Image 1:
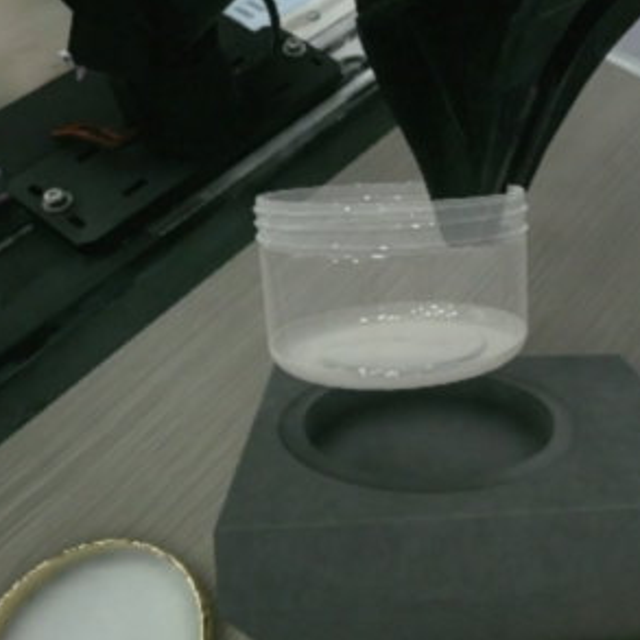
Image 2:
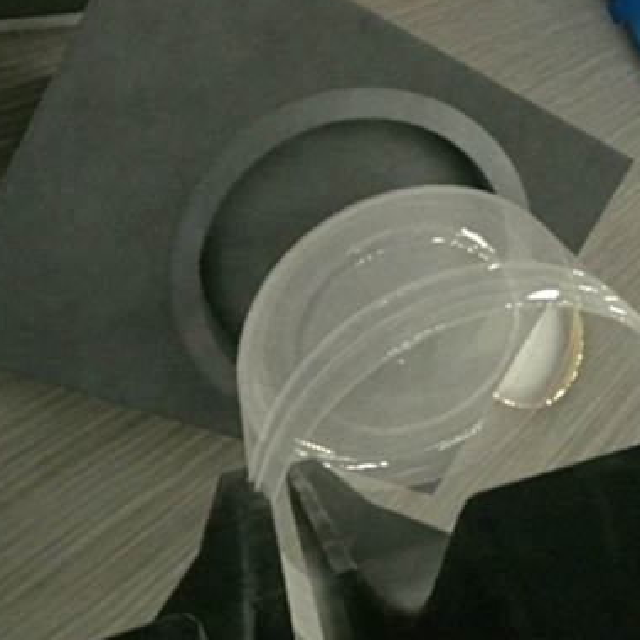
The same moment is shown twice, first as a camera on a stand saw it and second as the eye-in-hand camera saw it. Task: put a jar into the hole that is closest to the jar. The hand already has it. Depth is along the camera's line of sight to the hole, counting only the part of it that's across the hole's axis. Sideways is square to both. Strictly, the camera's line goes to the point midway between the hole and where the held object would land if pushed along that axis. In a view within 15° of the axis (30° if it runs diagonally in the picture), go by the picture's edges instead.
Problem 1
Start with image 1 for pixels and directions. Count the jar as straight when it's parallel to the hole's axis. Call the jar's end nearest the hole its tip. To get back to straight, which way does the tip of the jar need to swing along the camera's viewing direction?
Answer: Away from the camera
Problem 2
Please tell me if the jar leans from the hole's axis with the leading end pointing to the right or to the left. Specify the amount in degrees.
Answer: 4 degrees right
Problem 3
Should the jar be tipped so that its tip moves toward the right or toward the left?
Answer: Its tip should move toward the left.
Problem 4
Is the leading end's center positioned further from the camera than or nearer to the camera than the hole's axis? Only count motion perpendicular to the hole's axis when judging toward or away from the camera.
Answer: further
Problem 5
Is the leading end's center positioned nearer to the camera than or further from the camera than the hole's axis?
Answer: further
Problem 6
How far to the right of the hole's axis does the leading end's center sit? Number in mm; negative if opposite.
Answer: -10
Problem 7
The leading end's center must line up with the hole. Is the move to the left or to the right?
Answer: right
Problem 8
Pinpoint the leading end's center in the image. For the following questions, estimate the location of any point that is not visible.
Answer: [402, 352]
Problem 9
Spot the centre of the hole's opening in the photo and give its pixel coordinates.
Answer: [431, 415]
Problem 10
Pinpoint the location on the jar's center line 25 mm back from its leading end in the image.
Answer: [398, 276]
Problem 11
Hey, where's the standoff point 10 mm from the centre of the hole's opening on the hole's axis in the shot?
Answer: [432, 387]
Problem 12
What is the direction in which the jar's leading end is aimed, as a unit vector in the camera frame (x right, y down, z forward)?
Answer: [0.02, 0.97, 0.23]
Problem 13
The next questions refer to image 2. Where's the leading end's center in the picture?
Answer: [409, 331]
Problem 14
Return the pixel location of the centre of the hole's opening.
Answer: [361, 269]
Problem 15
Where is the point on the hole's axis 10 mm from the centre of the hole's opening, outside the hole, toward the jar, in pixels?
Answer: [369, 287]
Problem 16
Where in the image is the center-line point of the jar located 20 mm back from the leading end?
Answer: [436, 385]
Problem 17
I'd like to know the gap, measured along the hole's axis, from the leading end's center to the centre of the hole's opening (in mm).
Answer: 22
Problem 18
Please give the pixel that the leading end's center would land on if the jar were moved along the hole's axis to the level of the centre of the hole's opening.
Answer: [388, 289]
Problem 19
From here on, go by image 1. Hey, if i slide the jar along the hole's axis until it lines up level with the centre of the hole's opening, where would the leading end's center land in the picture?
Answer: [401, 413]
